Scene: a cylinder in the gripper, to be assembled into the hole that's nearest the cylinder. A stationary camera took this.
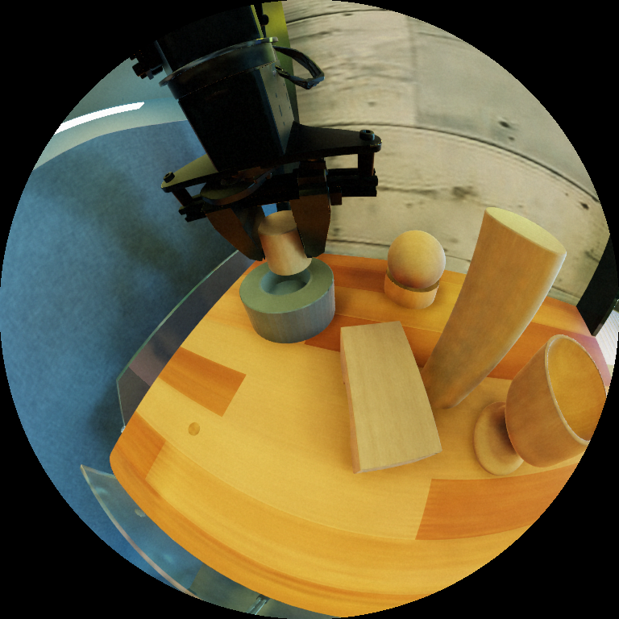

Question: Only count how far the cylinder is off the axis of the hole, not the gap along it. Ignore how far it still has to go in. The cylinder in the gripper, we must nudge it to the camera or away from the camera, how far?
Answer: To the camera, 9 mm.
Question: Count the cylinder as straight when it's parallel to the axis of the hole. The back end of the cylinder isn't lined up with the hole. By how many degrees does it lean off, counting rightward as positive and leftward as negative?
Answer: -3°
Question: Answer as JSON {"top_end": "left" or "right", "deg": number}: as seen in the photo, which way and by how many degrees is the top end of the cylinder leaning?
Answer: {"top_end": "left", "deg": 3}
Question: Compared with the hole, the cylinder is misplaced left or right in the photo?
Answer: Right
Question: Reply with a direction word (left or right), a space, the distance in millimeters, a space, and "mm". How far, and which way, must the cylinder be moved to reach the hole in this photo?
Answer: left 5 mm
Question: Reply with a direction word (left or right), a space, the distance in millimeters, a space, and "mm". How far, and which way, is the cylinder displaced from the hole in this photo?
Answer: right 5 mm
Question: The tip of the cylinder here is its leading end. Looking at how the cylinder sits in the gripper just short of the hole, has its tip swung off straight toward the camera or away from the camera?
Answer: Its tip has swung 9° away from the camera.
